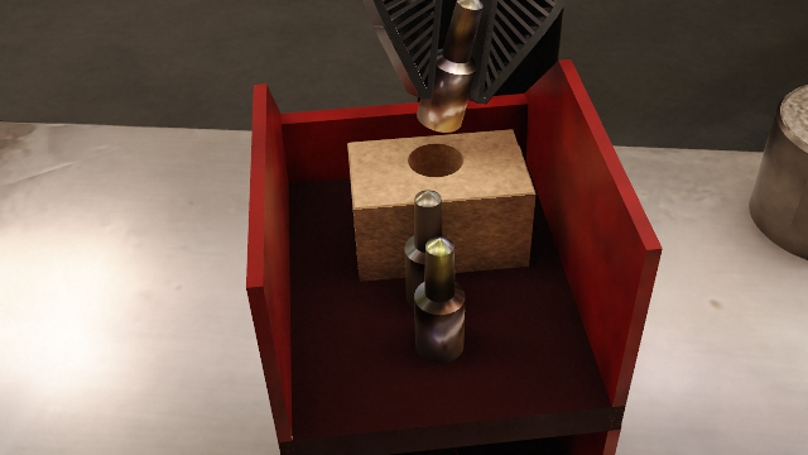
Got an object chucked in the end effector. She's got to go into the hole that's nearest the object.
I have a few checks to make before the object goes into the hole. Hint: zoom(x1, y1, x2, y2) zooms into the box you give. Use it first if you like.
zoom(320, 0, 620, 300)
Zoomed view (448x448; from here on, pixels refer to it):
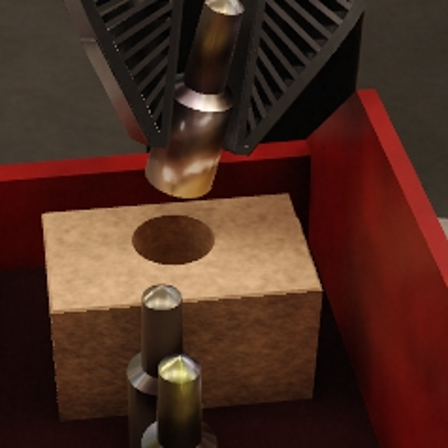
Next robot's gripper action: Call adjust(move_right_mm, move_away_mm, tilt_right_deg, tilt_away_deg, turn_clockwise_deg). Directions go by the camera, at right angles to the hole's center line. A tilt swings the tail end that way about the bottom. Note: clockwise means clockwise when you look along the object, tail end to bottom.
adjust(-1.2, -6.1, -13, -1, 0)
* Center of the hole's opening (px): (173, 239)
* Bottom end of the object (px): (178, 177)
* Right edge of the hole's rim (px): (214, 239)
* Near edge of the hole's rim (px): (173, 265)
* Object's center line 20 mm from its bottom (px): (199, 98)
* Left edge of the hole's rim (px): (131, 239)
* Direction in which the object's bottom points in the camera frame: [-0.19, 0.74, 0.64]
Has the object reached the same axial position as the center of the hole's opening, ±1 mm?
No
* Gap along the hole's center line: 12.3 mm
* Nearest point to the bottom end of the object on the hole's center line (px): (173, 193)
